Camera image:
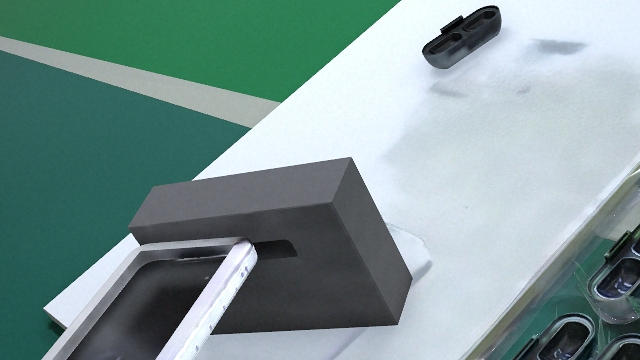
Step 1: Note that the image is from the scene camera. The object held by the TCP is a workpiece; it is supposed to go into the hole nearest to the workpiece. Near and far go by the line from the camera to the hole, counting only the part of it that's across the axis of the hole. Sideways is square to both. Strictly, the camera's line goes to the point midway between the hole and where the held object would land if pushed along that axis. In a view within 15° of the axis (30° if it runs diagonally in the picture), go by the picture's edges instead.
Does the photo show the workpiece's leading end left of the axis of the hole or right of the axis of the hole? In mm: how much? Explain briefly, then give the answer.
Leading end at (198, 247), hole at (231, 254)
Gap along the axis ≈ 2.7 mm
Pushed straight in, it lands at (200, 243)
Its miss has a component of 32.3 px left
Scale that way ≈ 1.85 px/mm
Offset = 32.3 / 1.85 = 17.5 mm
So: 17.5 mm left

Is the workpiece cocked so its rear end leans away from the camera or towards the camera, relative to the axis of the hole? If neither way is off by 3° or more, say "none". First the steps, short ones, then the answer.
If it were straight, the workpiece would be seen about 53° from end-on
It's seen about 47° from end-on
Its rear end leans 53 - 47 = 6° towards the camera, so its leading end points away from the camera
So: Towards

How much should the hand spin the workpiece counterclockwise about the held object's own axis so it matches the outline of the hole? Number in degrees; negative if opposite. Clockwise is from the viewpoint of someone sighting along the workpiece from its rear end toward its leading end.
+3

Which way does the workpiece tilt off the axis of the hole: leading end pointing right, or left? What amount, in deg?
5° right
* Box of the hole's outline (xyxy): [167, 238, 299, 267]
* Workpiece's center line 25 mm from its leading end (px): (177, 275)
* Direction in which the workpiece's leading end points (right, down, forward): [0.34, -0.54, 0.77]
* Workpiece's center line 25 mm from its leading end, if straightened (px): (179, 281)
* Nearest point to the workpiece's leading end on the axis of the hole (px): (229, 257)
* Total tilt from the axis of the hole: 8°
